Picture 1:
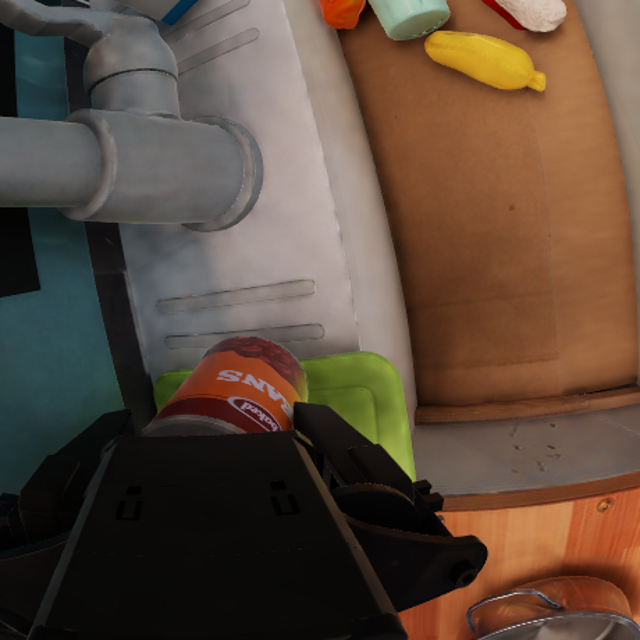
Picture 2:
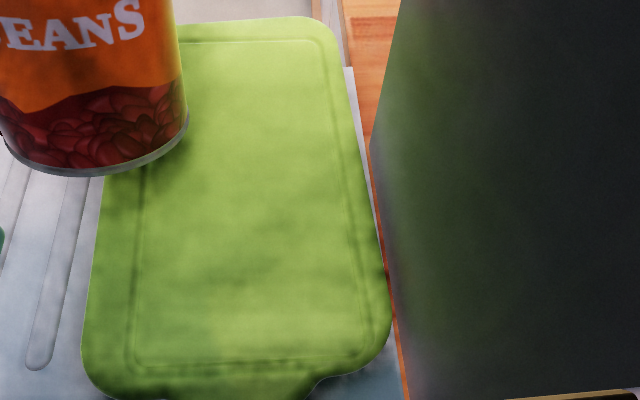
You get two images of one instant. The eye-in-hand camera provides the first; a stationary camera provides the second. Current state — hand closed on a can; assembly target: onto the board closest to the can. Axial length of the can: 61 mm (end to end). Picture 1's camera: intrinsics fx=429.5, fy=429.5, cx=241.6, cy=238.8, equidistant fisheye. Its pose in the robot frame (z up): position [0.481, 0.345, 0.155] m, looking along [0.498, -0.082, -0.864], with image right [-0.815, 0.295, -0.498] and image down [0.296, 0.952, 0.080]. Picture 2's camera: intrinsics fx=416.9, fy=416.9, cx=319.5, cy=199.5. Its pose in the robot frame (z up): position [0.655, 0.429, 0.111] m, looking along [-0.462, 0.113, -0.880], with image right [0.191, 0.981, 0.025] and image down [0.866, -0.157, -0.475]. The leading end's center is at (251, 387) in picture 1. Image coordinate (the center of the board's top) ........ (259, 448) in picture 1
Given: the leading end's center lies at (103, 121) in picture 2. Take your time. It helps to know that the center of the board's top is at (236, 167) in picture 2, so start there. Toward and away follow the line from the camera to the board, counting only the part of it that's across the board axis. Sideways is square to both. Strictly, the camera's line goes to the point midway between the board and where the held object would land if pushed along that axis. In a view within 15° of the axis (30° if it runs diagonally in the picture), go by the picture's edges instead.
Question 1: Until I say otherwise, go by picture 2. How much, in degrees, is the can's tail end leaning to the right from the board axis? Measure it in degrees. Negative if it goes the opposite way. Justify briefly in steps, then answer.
Leading end at (103, 121)
30 mm back along its center line: (67, 6)
If it were straight, that would be at (39, 27)
The difference has a component of 32.6 px to the right
At about 5.14 px/mm, that's 32.6 / 5.14 = 6.3 mm
Its tail end leans asin(6.3 / 30) = 12° that way, so its leading end points to the left
Answer: 12

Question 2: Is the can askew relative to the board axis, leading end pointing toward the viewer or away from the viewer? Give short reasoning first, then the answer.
If it were straight, the can would be seen about 45° from end-on
It's seen about 56° from end-on
Its tail end leans 56 - 45 = 11° away from the viewer, so its leading end points toward the viewer
Answer: toward

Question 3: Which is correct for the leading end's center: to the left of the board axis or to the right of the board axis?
left

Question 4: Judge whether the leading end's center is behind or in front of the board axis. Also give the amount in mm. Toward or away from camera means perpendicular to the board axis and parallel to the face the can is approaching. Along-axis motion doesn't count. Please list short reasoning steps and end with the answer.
Picture 2: leading end at (103, 121), board at (236, 167)
Picture 1: leading end at (251, 387), board at (259, 448)
Let g be the gap along the axis, d the offset away from picture 2's camera, and s the offset to the right in picture 2
s ≈ -26.6 mm
In picture 2 it looks 20.5 mm out along the axis: 0.56 g + 0.81 d + 0.16 s = 20.5
In picture 1 it looks -15.2 mm out along the axis: 0.67 g - 0.71 d + 0.21 s = -15.2
Solving: g = 10.4 mm, d = 23.4 mm
Answer: behind, 23.4 mm
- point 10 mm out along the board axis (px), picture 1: (248, 459)
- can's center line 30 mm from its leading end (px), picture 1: (232, 428)
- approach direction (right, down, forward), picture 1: [0.50, -0.08, 0.86]
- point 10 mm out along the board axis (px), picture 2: (230, 147)
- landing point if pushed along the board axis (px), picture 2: (118, 145)
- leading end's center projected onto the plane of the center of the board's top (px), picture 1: (264, 378)
